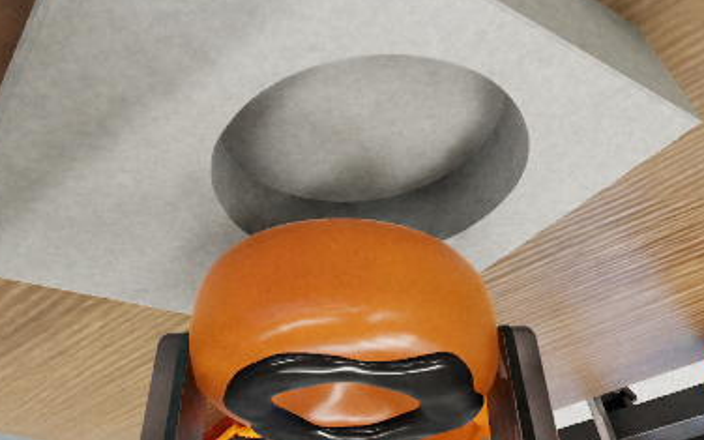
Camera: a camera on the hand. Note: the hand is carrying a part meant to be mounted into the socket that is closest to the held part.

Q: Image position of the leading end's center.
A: (343, 283)
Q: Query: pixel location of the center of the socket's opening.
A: (372, 175)
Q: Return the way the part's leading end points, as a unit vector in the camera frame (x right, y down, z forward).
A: [-0.01, -0.75, 0.66]
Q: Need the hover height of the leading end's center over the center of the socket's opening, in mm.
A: 9 mm
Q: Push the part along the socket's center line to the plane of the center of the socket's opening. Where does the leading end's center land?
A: (338, 245)
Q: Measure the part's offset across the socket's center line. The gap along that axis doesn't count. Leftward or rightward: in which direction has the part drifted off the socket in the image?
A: Leftward
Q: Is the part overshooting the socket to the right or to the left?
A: left
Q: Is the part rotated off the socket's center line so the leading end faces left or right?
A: right
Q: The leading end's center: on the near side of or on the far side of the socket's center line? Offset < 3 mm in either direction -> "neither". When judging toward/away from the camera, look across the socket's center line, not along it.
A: far side
